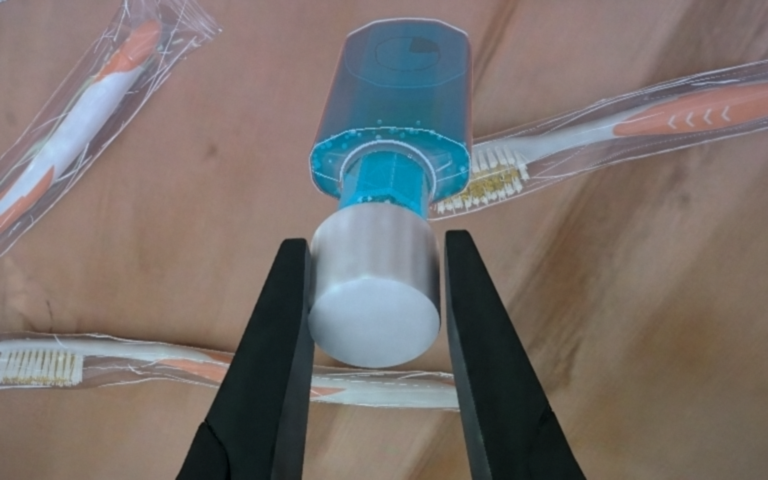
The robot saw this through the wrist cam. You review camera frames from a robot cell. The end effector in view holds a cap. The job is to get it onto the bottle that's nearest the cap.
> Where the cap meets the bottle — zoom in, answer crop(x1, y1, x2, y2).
crop(240, 70, 520, 350)
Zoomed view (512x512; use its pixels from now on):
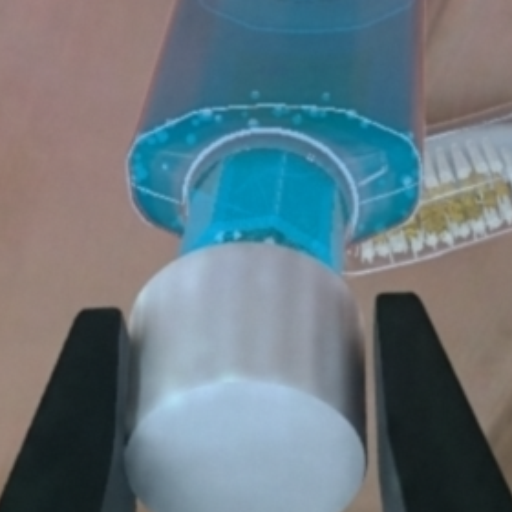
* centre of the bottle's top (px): (258, 284)
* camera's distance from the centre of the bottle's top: 16.4 cm
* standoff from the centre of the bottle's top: 14.7 mm
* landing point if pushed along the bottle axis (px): (260, 248)
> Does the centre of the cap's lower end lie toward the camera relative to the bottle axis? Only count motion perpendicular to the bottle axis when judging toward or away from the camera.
yes
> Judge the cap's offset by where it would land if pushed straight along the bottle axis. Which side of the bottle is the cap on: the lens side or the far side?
the lens side
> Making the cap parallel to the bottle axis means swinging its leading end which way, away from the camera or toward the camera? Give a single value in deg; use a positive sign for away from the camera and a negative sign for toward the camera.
6
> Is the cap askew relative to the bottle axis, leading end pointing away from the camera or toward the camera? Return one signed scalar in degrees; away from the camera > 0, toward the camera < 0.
-6
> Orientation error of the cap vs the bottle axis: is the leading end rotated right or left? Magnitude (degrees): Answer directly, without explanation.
5° left
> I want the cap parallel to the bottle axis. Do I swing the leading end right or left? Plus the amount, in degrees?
5° right
